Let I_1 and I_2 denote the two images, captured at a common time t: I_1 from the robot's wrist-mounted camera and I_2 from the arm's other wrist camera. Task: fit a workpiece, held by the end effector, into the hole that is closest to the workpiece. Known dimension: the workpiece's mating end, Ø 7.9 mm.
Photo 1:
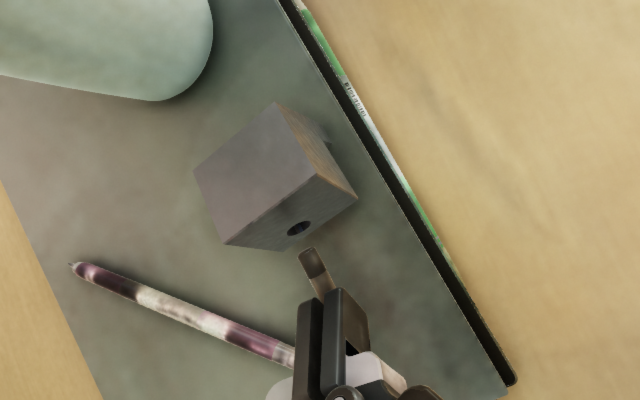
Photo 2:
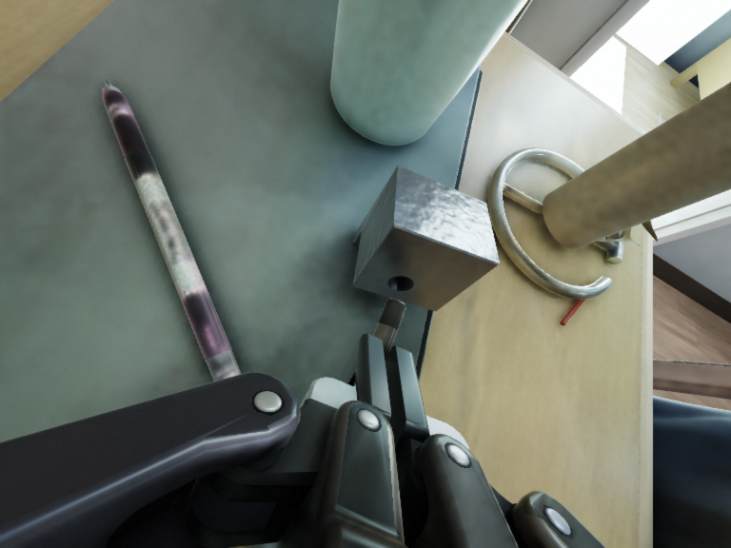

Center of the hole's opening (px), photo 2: (400, 283)

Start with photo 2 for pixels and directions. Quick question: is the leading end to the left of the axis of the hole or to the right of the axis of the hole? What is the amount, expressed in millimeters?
Left, 1.0 mm

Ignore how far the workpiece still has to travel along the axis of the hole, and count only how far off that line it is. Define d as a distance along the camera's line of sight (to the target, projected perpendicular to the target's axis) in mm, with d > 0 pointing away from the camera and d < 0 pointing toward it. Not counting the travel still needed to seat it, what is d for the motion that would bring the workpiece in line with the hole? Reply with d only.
1.5

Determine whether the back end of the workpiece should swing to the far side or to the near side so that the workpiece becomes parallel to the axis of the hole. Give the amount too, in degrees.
Near side, 18°

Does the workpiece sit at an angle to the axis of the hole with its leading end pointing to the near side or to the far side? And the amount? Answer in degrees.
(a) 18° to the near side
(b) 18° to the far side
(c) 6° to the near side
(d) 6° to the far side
a
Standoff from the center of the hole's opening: 9.3 mm
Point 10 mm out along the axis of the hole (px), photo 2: (399, 305)
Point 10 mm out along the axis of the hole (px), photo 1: (310, 249)

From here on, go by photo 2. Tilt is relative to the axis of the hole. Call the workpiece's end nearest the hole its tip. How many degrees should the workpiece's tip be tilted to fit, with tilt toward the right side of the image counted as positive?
-18°
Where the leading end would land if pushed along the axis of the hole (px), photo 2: (398, 281)
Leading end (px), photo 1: (305, 250)
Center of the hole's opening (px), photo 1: (298, 228)
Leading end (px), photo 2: (397, 301)
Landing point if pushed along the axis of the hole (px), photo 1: (294, 230)
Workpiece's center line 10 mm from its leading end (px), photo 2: (388, 326)

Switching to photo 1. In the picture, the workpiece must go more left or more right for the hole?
More right
